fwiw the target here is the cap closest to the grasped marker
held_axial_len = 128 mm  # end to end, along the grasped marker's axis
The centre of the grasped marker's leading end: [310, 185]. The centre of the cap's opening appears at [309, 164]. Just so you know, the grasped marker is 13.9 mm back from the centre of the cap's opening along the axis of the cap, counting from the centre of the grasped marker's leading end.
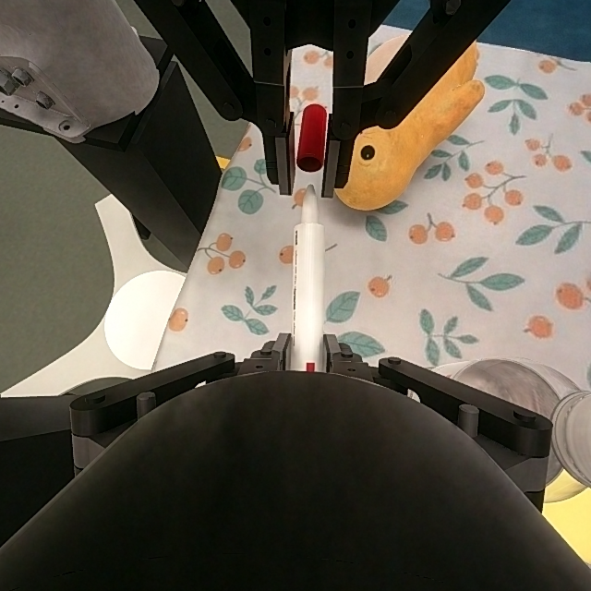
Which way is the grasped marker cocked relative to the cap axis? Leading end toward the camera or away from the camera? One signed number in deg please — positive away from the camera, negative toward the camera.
-7
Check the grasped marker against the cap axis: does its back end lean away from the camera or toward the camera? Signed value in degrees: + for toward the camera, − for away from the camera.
-7
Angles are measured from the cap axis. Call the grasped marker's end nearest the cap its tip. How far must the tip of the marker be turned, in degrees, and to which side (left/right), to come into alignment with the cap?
4 degrees, right
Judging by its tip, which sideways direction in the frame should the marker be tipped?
Right
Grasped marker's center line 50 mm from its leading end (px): [308, 269]
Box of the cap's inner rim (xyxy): [298, 156, 321, 172]
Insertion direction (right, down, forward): [0.10, -0.96, 0.26]
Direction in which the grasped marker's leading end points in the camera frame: [0.03, -0.99, 0.14]
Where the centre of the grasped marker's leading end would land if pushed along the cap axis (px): [312, 164]
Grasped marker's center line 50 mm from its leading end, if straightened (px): [302, 265]
